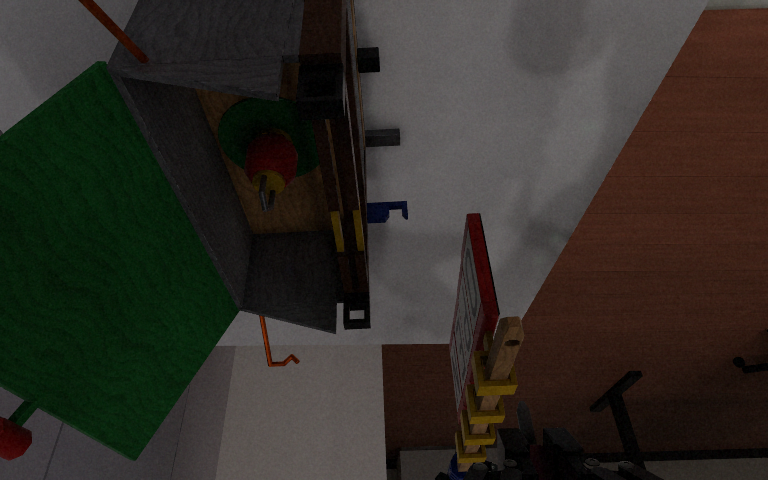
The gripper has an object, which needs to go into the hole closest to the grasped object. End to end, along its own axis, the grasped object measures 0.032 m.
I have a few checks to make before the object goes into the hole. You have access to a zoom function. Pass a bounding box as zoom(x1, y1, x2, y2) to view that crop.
zoom(430, 300, 610, 480)
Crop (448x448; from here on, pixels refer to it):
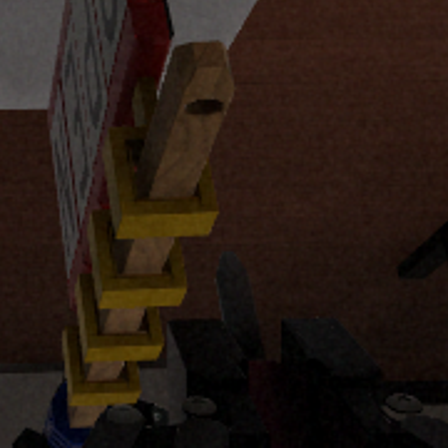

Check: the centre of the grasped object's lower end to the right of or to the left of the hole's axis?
left

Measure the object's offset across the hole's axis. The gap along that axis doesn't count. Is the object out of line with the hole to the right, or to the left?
left
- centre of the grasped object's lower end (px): (227, 252)
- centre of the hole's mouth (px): (203, 107)
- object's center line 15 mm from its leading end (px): (245, 346)
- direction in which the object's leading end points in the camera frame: [0.00, -0.75, 0.67]
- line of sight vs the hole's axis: 66.1°
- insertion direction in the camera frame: [-0.04, -0.80, 0.60]
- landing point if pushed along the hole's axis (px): (198, 107)
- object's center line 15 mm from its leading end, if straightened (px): (247, 349)
